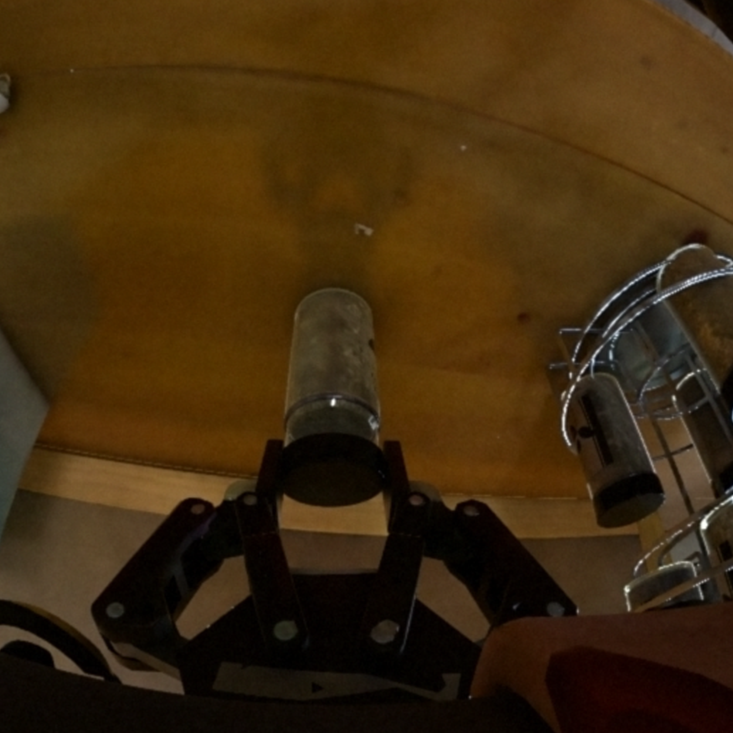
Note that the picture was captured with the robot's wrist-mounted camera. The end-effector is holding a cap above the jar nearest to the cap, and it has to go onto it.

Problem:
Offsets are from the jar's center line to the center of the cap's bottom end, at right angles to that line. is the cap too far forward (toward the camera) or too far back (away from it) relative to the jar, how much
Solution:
too far back, 2.4 mm
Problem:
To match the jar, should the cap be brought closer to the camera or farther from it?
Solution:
Closer
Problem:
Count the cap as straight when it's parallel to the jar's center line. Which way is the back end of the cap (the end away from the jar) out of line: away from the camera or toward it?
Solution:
Away from the camera
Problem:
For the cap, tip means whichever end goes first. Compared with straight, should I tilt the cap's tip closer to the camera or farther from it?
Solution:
Farther from the camera.
